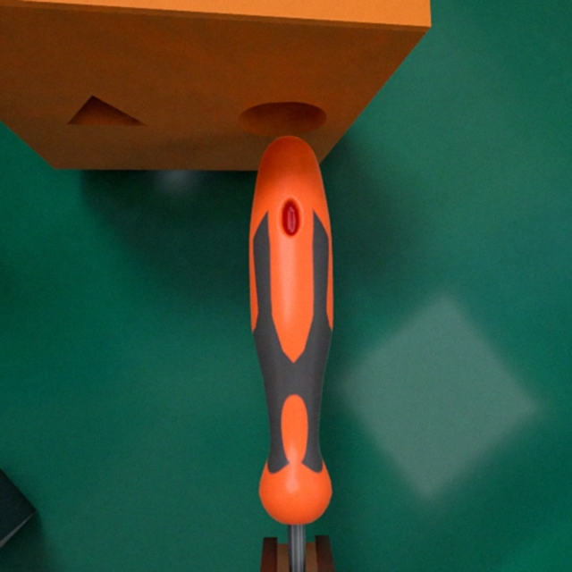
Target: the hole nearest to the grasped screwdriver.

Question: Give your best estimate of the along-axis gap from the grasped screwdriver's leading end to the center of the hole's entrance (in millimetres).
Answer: 4.2 mm
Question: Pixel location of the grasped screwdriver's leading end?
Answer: [288, 139]
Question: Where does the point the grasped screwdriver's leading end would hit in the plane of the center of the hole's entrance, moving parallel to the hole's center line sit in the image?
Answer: [287, 126]
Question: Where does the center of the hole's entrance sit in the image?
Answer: [281, 120]
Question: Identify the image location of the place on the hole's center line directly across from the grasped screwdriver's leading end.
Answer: [282, 134]
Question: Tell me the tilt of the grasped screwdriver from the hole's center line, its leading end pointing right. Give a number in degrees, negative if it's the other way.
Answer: 1
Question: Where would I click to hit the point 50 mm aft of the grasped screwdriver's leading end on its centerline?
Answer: [291, 294]
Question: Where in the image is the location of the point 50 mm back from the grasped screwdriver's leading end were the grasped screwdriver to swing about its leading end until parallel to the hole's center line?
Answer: [295, 298]
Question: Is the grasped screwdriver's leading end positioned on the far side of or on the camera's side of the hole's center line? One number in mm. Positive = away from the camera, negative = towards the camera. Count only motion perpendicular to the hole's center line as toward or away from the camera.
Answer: 4.9
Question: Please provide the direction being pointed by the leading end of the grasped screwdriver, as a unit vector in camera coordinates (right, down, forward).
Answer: [-0.02, -0.97, 0.23]
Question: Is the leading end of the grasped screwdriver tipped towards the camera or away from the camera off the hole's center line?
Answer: Away
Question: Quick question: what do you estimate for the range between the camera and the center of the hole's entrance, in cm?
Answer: 15.1 cm
